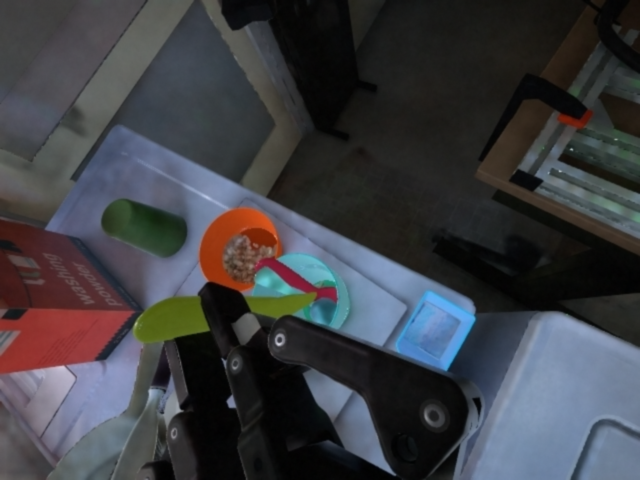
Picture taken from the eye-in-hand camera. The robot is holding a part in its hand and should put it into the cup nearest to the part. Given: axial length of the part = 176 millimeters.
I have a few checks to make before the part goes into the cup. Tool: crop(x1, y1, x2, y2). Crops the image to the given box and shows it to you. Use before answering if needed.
crop(200, 190, 450, 440)
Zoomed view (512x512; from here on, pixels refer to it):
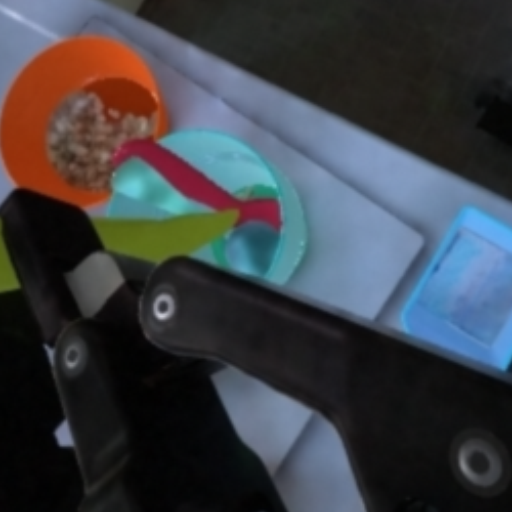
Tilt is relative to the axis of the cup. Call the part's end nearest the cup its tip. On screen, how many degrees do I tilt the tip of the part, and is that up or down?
6°, down
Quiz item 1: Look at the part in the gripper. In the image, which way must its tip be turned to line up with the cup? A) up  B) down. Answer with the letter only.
B
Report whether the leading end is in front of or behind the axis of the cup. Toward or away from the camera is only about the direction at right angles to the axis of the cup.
in front
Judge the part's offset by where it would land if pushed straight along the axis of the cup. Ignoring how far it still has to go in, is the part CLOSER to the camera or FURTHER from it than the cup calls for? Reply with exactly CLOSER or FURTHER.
CLOSER
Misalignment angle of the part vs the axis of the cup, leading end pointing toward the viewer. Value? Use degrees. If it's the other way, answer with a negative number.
+4
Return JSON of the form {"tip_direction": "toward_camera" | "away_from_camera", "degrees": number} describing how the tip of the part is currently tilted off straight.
{"tip_direction": "toward_camera", "degrees": 4}
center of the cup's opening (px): (192, 221)
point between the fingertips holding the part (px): (5, 249)
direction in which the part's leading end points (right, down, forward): [0.33, 0.15, 0.93]
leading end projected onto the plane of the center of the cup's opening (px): (237, 225)
